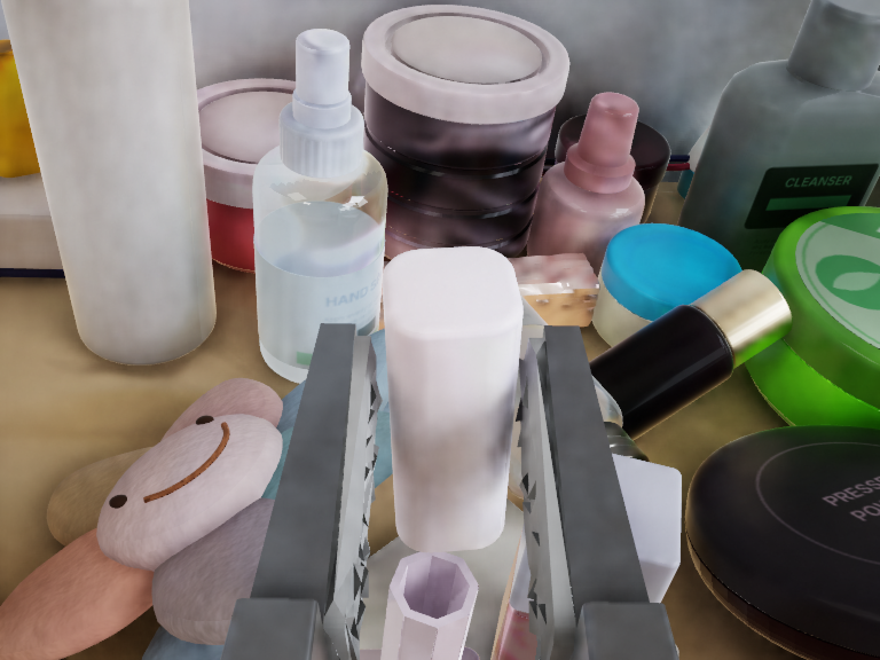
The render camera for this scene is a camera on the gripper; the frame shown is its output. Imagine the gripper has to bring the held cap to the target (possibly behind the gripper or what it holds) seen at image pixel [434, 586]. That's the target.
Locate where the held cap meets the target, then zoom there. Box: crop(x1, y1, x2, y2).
crop(260, 170, 750, 660)
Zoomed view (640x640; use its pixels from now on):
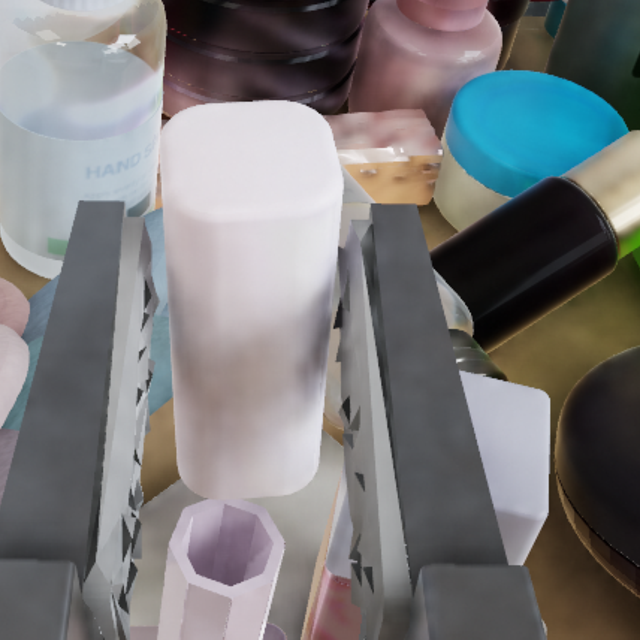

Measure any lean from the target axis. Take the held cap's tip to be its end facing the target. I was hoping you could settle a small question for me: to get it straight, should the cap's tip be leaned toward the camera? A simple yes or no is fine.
Yes

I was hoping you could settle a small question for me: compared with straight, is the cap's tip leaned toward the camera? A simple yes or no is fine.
No

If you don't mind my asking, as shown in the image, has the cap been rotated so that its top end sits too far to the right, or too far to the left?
Its top end sits 6° too far to the left.

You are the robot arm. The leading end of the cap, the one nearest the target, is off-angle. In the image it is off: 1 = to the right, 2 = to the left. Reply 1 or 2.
1

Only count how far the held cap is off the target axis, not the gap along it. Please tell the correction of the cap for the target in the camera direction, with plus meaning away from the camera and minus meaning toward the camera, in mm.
-4 mm
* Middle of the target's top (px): x=227, y=544
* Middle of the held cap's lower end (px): x=245, y=440
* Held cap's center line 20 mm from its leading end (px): x=247, y=325
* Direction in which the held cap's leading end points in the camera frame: [0.00, 0.74, 0.68]
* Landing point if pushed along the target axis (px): x=232, y=514
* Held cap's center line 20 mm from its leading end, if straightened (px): x=266, y=323
